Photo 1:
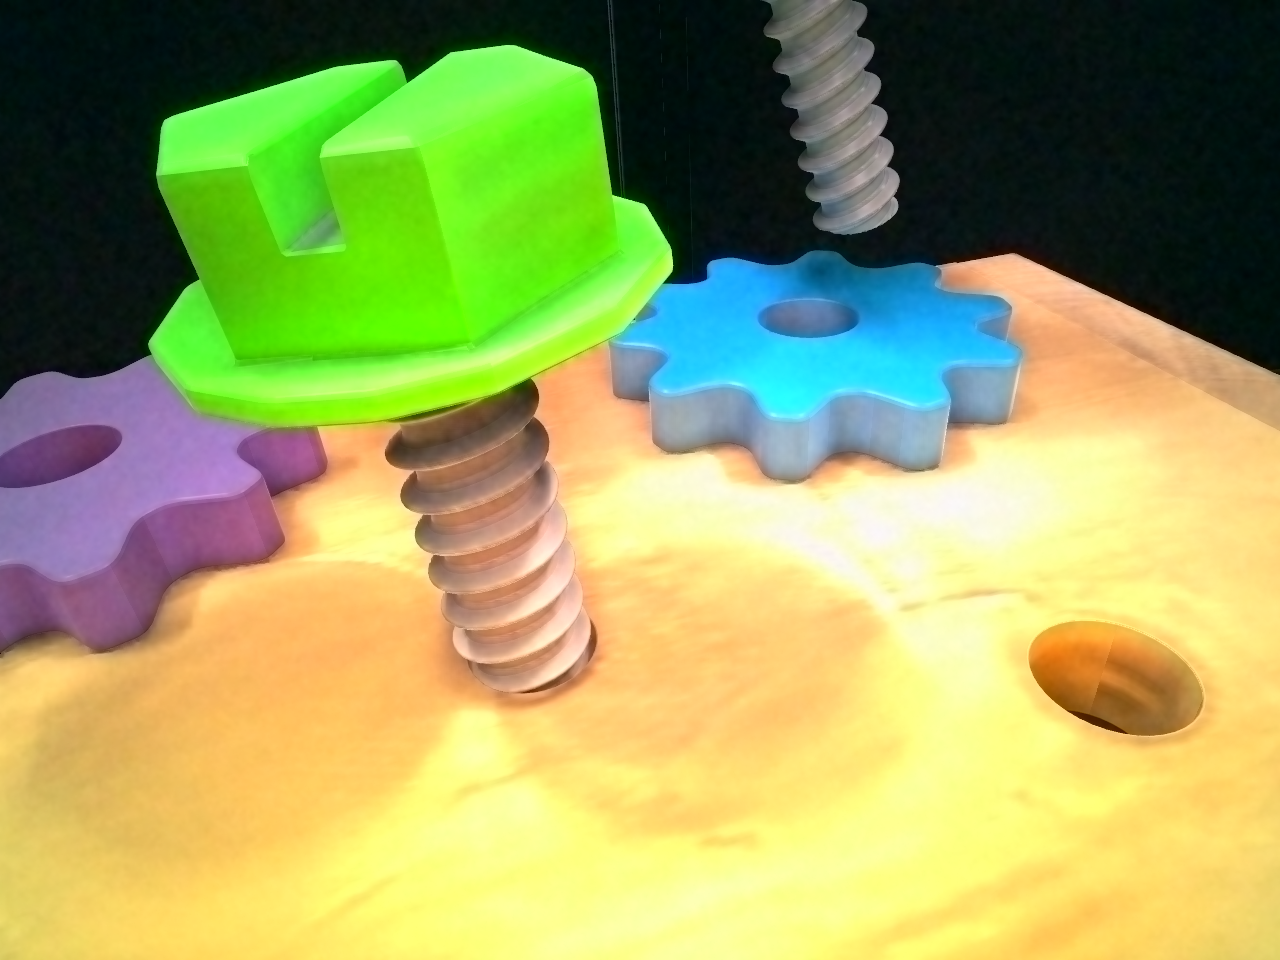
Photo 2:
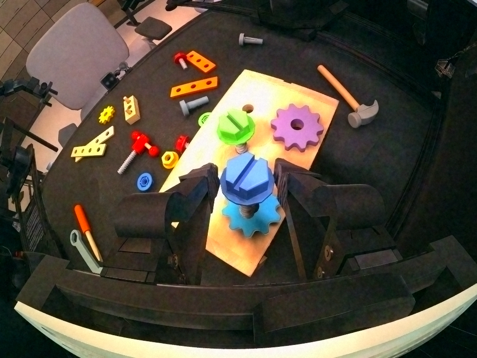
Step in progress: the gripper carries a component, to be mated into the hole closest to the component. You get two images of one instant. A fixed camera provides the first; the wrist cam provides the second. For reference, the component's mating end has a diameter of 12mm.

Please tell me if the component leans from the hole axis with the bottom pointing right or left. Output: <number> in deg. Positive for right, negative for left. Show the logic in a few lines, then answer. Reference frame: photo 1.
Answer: Bottom at (856, 219)
20 mm back along its center line: (820, 64)
If it were straight, that would be at (868, 49)
The difference has a component of 47.3 px left
At about 8.74 px/mm, that's 47.3 / 8.74 = 5.4 mm
Its back end leans asin(5.4 / 20) = 16° that way, so its bottom points right
Answer: 16
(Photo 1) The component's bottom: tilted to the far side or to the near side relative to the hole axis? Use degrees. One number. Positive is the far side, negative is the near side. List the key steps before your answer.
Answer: If it were straight, the component would be seen about 73° from end-on
It's seen about 65° from end-on
Its back end leans 73 - 65 = 8° to the near side, so its bottom points to the far side
Answer: 8
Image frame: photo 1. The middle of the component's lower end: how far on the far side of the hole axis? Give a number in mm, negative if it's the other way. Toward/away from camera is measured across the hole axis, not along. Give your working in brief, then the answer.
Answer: Photo 1: bottom at (856, 219), hole at (808, 316)
Photo 2: bottom at (247, 213), hole at (251, 206)
Let g be the gap along the axis, d the offset away from photo 1's camera, and s the offset to the right in photo 1
s ≈ 5.5 mm
In photo 1 it looks 12.6 mm out along the axis: 0.92 g + 0.39 d - 0.01 s = 12.6
In photo 2 it looks -2.5 mm out along the axis: 0.23 g - 0.97 d + 0.08 s = -2.5
Solving: g = 11.3 mm, d = 5.7 mm
Answer: 5.7
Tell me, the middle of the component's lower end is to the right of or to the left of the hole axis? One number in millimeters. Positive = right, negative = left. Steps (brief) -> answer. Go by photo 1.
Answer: Bottom at (856, 219), hole at (808, 316)
Gap along the axis ≈ 11.3 mm
Pushed straight in, it lands at (850, 301)
Its miss has a component of 41.2 px right
Scale that way ≈ 7.53 px/mm
Offset = 41.2 / 7.53 = 5.5 mm
Answer: 5.5
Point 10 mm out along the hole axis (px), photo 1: (811, 242)
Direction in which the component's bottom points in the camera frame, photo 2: [0.03, 0.55, 0.83]
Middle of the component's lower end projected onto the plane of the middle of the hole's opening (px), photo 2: (249, 215)
